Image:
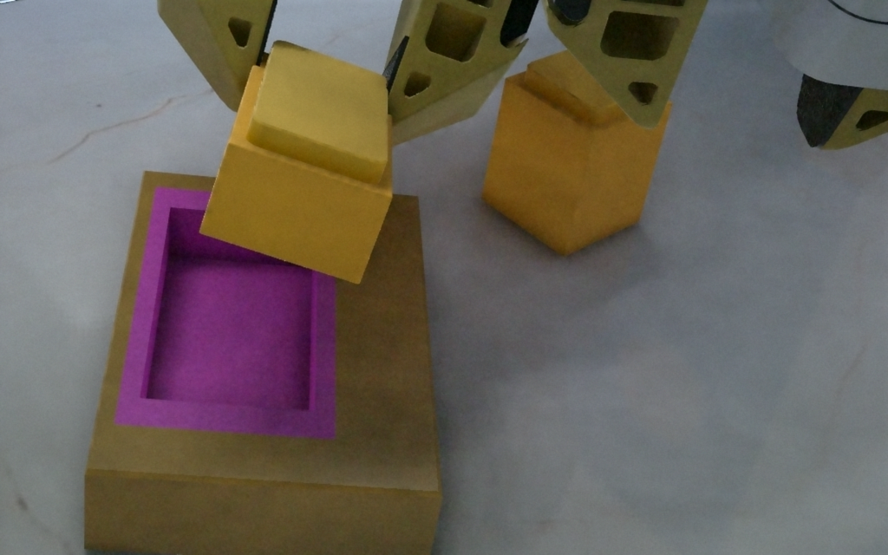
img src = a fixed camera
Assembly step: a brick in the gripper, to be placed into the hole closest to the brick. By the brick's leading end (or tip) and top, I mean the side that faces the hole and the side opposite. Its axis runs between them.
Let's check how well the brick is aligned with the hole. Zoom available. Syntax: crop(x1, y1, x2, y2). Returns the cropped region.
crop(70, 30, 570, 530)
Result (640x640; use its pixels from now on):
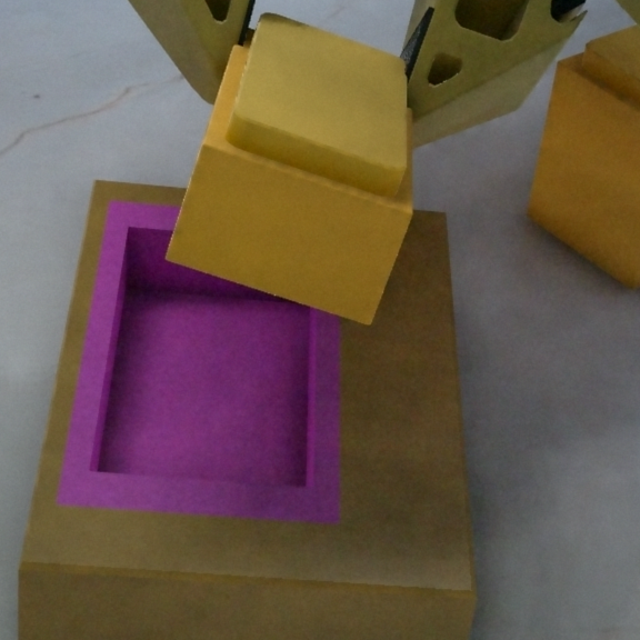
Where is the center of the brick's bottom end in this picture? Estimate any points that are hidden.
(282, 215)
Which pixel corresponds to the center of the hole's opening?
(213, 347)
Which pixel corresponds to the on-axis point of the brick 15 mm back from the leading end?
(311, 133)
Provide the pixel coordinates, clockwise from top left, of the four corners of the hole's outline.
(128, 226), (317, 243), (313, 487), (88, 471)
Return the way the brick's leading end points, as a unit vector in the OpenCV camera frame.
[-0.35, 0.86, 0.37]
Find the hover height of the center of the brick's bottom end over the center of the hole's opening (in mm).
26.3
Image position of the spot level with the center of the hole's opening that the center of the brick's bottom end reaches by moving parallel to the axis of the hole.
(268, 341)
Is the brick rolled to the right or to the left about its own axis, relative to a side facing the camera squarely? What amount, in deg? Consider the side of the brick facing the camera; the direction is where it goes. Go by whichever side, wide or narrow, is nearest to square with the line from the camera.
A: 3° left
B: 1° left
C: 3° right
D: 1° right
C
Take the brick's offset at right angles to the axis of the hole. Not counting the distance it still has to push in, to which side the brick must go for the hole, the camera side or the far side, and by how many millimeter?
To the camera side, 2.8 mm.
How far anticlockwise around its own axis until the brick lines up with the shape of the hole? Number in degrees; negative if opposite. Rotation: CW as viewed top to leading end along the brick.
5
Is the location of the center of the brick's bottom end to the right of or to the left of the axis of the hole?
Right
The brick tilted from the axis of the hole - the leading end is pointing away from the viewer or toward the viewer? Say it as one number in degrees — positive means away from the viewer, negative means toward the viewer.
-12
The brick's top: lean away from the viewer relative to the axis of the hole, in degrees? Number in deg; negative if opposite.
12
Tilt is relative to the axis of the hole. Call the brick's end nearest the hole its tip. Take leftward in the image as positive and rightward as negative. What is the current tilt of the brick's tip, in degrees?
12°
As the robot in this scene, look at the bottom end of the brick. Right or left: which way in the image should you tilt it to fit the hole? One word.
right
